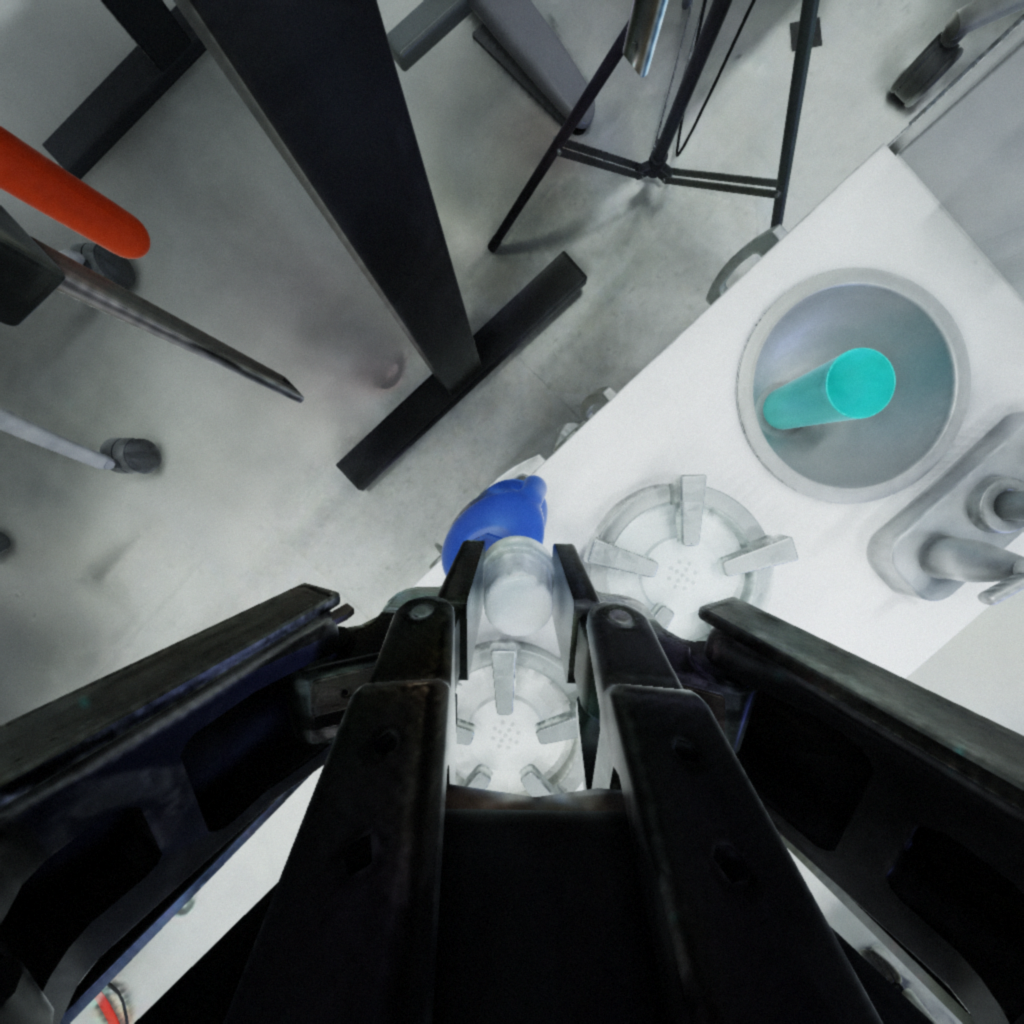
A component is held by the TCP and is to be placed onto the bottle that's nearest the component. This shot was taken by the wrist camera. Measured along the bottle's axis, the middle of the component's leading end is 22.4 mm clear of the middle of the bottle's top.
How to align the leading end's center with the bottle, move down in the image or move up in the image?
Down

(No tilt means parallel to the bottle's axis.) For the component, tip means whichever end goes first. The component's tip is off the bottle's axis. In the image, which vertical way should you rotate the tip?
Down

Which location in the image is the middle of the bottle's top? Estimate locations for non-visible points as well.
(488, 558)

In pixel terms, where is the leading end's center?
(517, 568)

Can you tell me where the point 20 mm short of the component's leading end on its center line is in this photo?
(518, 600)

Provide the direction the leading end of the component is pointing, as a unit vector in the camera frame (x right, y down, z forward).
[0.00, -0.29, 0.96]

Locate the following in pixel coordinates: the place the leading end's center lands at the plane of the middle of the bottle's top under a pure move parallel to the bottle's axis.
(516, 557)
